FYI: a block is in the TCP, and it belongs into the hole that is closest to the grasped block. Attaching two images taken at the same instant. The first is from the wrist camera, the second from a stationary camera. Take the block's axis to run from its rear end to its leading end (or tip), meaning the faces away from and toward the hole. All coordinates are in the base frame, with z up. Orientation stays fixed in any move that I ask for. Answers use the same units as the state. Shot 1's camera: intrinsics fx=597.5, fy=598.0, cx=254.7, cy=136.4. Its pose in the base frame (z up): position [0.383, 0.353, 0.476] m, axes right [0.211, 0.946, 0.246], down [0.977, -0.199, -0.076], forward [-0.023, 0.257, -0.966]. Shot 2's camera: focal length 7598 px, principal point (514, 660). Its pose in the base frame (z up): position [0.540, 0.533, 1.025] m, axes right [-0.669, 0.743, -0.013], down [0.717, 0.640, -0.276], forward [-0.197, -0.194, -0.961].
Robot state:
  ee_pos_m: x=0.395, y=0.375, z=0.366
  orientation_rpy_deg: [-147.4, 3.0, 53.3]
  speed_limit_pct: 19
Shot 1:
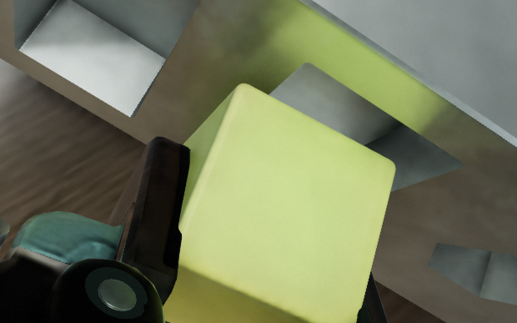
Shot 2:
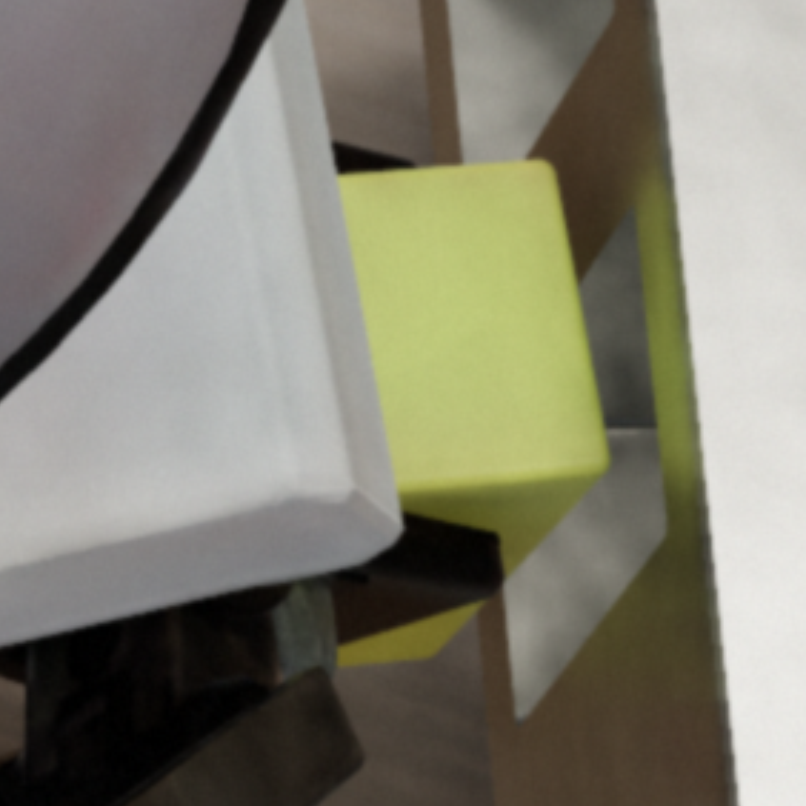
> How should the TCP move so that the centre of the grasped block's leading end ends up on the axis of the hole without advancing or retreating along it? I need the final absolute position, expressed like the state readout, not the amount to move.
x=0.399, y=0.382, z=0.371
